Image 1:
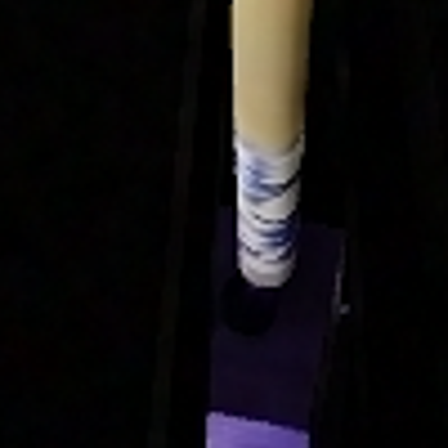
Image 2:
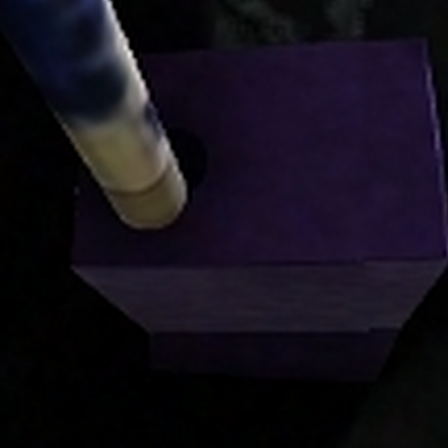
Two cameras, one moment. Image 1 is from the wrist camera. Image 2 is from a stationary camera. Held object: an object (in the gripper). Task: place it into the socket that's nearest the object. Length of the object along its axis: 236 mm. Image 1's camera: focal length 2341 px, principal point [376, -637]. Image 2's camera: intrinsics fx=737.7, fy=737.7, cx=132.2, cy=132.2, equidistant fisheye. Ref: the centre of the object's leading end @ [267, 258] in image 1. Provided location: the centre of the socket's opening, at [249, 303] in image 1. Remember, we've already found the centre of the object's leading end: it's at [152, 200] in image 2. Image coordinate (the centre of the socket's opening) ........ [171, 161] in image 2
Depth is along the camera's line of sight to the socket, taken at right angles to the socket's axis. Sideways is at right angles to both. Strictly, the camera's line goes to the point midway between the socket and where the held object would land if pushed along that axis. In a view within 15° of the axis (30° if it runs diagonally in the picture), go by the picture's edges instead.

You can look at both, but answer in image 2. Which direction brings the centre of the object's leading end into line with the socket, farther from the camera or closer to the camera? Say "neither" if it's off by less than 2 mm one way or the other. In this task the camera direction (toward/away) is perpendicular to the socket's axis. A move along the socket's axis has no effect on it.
Farther

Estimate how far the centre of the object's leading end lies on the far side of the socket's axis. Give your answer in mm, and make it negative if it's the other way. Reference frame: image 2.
-4.1

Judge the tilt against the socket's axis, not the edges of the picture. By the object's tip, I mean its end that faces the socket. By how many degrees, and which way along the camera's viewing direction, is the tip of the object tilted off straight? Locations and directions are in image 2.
5° toward the camera

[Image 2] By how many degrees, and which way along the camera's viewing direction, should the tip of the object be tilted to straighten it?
5° away from the camera

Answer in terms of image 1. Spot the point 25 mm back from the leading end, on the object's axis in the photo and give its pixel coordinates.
[268, 217]

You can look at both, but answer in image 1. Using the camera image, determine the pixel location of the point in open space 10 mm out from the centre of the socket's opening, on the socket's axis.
[248, 281]

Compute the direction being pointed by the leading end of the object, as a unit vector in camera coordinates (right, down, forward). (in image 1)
[-0.04, 0.53, 0.85]

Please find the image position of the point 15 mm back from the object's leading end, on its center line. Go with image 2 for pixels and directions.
[115, 128]

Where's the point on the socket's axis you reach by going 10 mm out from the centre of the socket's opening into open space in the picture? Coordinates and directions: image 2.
[153, 122]

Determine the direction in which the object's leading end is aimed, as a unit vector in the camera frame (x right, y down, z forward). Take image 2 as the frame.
[0.24, 0.49, 0.84]

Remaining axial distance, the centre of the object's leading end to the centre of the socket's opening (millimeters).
2.5 mm

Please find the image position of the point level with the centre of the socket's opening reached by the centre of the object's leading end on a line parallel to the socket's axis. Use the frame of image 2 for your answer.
[157, 208]

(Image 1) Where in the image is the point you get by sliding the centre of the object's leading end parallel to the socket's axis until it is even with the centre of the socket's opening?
[267, 264]

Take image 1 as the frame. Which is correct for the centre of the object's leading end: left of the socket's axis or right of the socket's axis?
Right

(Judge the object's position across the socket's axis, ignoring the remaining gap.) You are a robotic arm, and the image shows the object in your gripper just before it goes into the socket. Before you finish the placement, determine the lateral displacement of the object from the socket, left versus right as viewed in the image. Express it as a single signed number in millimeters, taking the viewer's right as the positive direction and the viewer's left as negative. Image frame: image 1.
+2.6 mm
